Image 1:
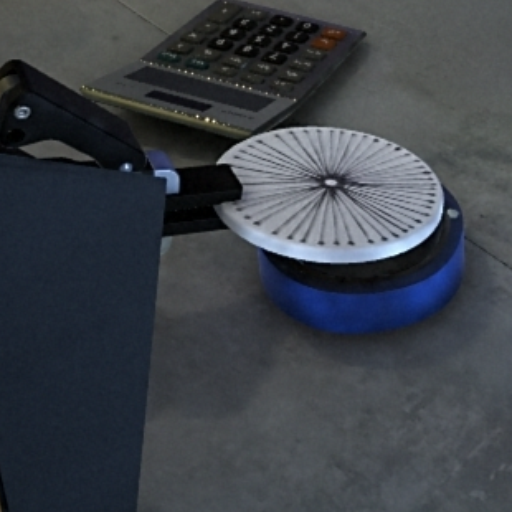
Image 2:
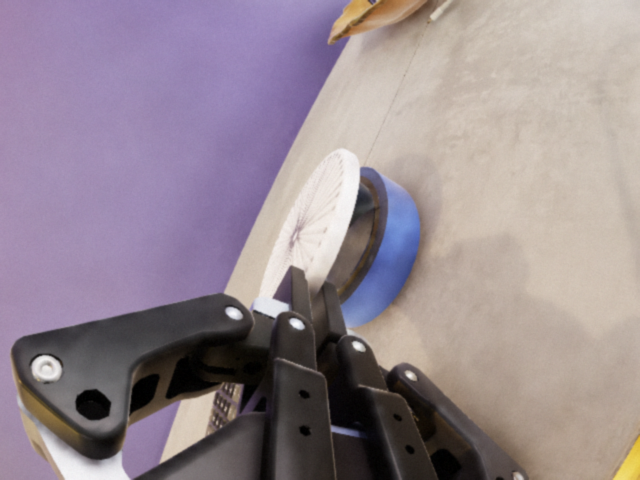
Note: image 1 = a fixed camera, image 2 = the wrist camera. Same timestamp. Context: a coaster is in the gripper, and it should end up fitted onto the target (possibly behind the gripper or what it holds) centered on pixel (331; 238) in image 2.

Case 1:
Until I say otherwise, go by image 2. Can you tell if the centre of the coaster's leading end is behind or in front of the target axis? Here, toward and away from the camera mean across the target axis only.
in front

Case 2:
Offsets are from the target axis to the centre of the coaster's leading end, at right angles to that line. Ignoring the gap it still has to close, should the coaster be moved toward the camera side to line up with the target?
No

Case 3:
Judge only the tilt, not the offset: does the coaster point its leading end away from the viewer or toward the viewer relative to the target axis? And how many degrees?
10° toward

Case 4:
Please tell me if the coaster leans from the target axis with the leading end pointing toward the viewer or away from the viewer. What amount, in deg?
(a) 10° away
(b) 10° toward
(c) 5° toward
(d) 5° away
b

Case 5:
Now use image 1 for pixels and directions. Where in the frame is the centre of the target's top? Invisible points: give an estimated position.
(362, 222)

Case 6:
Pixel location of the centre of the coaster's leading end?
(329, 196)

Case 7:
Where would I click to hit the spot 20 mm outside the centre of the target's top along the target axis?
(363, 189)

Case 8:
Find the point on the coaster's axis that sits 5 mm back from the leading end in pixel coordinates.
(330, 187)

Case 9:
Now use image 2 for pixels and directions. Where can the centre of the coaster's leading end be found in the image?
(308, 242)

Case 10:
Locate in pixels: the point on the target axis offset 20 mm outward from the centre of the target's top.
(303, 224)

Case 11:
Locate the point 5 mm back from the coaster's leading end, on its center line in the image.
(299, 238)

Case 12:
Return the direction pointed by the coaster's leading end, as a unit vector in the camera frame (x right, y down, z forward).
[0.88, 0.40, 0.28]

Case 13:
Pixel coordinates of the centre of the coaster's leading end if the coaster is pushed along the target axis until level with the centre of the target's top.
(335, 255)

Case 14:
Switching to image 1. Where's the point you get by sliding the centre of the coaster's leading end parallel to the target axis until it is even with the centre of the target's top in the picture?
(329, 227)

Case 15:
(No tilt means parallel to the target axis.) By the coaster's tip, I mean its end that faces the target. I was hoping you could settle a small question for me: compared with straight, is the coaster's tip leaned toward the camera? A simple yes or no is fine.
Yes

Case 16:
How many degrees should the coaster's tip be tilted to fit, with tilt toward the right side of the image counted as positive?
7°

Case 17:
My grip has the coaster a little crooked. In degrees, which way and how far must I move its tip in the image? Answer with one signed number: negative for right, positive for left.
-7°
